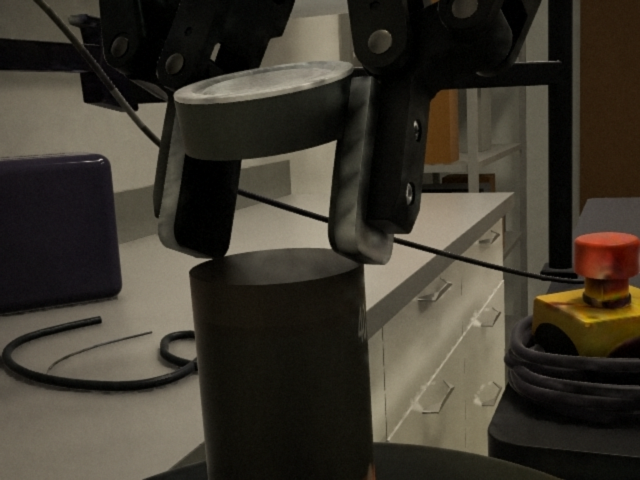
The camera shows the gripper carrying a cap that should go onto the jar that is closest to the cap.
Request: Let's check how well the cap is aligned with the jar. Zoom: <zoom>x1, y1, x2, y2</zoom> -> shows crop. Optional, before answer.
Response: <zoom>110, 40, 460, 390</zoom>
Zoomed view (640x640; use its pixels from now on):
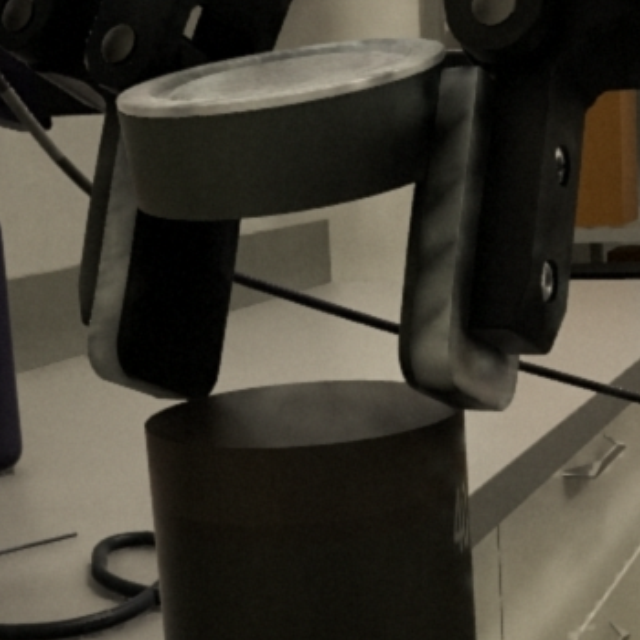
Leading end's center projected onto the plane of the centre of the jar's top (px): (312, 404)
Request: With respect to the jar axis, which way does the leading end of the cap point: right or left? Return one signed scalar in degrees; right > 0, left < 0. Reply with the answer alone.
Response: 6
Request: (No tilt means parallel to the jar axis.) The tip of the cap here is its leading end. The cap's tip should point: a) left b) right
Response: a
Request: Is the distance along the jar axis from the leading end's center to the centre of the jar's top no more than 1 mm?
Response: No
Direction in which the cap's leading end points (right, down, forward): [0.15, 0.93, 0.34]
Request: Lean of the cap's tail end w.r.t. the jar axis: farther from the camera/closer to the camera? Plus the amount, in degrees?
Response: 10° closer
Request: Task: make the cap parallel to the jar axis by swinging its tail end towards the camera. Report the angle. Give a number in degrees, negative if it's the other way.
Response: -10
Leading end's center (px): (298, 174)
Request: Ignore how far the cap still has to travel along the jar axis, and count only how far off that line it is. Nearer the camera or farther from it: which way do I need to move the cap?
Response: Nearer the camera.
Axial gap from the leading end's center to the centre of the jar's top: 29.4 mm
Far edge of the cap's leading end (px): (293, 144)
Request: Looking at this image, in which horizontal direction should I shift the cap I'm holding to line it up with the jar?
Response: To the left.
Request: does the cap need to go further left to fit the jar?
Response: yes
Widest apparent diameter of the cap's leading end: 326 px
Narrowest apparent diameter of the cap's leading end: 67 px
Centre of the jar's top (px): (304, 408)
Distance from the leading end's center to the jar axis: 2.5 mm
